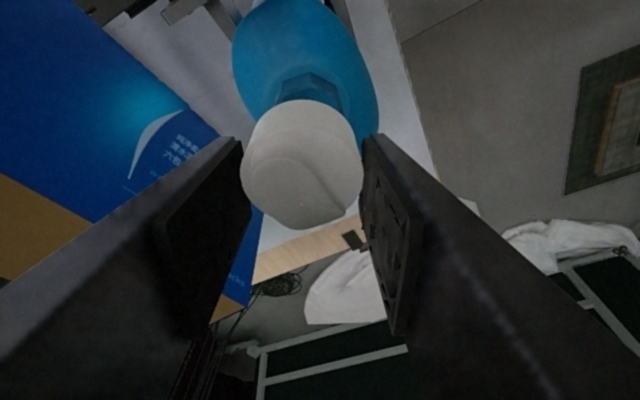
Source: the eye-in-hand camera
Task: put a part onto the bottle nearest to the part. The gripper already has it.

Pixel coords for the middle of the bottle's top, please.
(308, 123)
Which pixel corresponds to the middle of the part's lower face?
(303, 150)
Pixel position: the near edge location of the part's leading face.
(301, 99)
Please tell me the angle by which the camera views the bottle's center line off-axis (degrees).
24
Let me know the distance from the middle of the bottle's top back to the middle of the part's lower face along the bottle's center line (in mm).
15.0
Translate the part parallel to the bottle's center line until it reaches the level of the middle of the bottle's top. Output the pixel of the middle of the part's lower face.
(303, 128)
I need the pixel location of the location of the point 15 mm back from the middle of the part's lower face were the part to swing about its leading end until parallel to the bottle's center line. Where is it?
(304, 179)
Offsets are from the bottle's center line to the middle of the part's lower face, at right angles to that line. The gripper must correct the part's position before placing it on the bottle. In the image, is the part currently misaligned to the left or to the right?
To the left
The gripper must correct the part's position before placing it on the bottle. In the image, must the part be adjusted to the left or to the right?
To the right
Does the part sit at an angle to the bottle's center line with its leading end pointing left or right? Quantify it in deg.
2° right
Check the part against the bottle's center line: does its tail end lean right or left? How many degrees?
2° left
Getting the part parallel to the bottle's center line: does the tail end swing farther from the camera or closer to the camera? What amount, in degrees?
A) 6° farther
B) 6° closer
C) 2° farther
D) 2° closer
D
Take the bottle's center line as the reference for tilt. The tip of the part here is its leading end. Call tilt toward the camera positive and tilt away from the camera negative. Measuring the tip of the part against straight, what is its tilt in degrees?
+2°
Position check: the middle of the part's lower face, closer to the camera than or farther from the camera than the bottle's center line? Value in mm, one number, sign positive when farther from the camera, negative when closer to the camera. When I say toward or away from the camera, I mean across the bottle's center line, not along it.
+1.9
